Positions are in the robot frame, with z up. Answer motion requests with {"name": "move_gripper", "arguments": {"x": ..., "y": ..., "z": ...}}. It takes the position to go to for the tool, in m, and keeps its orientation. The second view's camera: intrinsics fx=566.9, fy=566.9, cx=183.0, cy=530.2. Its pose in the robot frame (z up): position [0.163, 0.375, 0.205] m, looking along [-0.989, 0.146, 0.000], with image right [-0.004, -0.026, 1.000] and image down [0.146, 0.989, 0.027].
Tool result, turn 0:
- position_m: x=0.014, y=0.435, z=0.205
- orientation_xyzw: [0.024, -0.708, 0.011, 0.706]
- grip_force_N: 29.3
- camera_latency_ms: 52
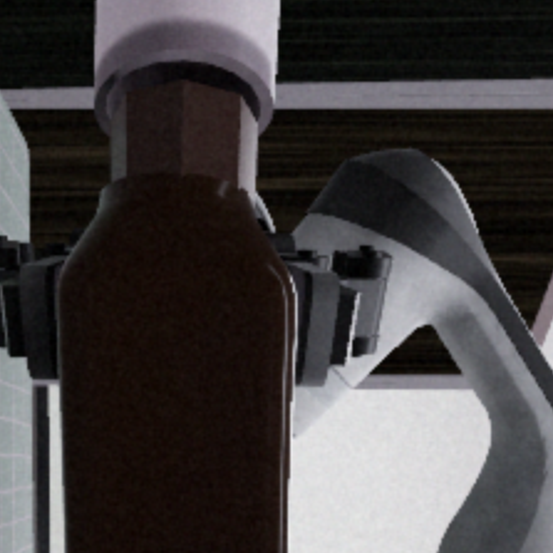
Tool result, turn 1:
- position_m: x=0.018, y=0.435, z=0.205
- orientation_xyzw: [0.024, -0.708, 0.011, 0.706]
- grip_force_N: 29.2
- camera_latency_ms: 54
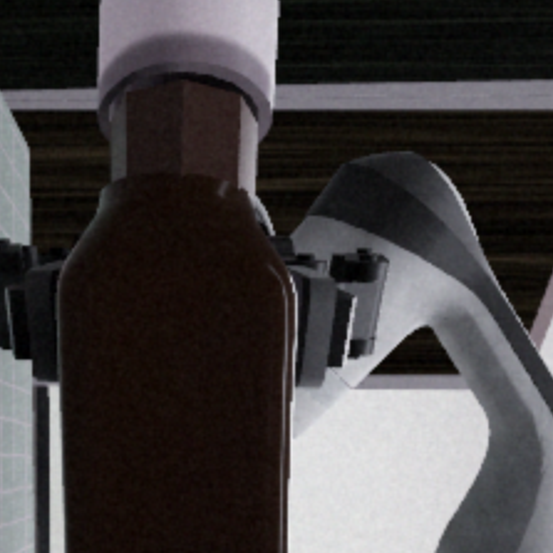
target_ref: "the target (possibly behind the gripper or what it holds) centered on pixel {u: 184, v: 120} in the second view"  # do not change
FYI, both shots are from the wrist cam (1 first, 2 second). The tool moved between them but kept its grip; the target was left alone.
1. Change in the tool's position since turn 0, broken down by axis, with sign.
x=0.004, y=0.000, z=0.000

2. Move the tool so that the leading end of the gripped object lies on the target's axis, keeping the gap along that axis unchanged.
{"name": "move_gripper", "arguments": {"x": 0.015, "y": 0.435, "z": 0.205}}
